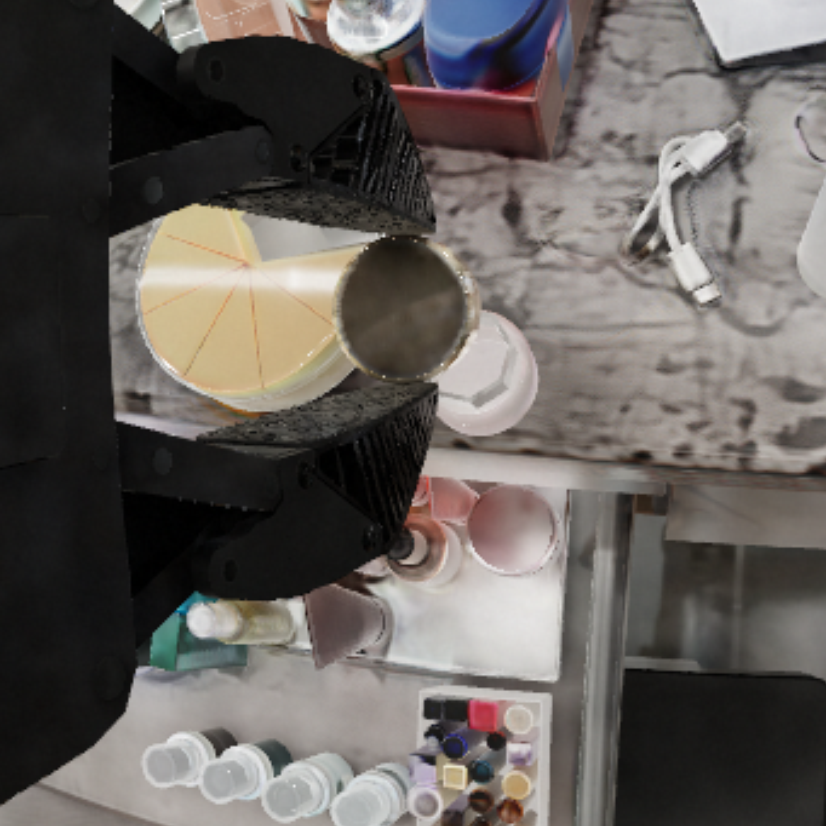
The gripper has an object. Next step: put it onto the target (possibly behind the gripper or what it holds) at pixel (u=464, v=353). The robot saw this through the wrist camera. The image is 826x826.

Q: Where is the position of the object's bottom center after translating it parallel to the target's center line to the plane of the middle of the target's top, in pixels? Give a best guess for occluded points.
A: [450, 359]
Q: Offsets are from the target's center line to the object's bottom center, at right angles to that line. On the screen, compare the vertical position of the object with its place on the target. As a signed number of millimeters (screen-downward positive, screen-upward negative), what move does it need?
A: -1.6 mm
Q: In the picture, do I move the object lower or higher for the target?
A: Move it higher in the picture.
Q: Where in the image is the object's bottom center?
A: [412, 308]
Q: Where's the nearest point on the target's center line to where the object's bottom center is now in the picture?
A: [429, 302]
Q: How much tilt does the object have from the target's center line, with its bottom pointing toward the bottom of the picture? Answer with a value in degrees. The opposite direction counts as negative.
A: -21
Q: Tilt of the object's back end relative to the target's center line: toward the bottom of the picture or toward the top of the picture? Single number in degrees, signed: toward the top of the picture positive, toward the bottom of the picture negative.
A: -21
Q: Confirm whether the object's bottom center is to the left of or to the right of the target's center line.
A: left
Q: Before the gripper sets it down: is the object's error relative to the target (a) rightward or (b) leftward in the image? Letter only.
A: b
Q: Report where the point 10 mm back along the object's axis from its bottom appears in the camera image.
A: [402, 309]
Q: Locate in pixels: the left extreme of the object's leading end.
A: [346, 308]
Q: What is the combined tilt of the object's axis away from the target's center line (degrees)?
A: 21°
